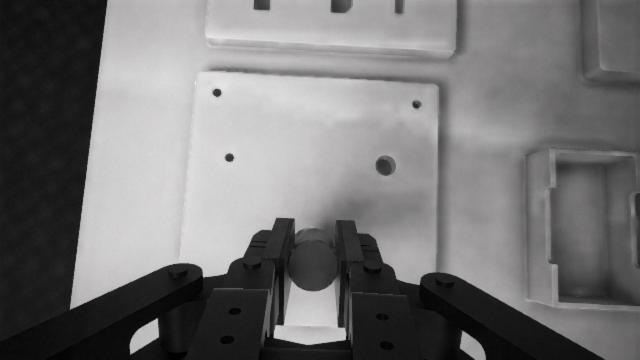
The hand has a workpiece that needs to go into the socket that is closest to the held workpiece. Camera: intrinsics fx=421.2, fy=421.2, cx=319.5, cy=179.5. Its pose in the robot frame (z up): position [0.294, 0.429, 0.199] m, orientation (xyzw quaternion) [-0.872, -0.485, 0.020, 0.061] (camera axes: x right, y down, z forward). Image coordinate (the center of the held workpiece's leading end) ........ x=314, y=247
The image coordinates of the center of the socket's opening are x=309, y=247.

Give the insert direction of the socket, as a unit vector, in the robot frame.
[0.00, 0.00, -1.00]
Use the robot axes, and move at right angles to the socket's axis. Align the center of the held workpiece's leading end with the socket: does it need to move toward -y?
Yes
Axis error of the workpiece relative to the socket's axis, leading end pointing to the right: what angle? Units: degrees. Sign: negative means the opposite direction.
1
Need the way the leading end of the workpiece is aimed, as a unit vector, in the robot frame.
[-0.06, 0.06, -1.00]
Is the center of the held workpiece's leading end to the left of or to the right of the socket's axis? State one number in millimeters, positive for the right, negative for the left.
2.0
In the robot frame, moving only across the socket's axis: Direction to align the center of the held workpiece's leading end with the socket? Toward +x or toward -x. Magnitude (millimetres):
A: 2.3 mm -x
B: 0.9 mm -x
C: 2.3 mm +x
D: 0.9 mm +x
B
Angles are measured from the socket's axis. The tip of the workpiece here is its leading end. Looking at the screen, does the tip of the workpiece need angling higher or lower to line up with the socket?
Lower
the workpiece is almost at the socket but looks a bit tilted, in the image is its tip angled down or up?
its tip is angled up.
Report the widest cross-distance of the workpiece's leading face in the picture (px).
38 px
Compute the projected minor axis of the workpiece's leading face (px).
38 px
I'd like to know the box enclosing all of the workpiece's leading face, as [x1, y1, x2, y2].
[295, 228, 333, 266]
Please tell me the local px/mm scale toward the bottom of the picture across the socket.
2.3
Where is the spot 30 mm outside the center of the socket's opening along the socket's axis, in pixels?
x=309, y=249
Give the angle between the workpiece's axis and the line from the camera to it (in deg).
7 degrees
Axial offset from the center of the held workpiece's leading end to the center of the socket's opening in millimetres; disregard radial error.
Hard to tell from nearly end-on: probably 0 to 11 mm. A side view would help.
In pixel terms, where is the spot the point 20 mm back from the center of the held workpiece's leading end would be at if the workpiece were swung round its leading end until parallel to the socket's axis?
x=315, y=248
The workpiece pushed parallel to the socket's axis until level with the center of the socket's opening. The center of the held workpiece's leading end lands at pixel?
x=314, y=246
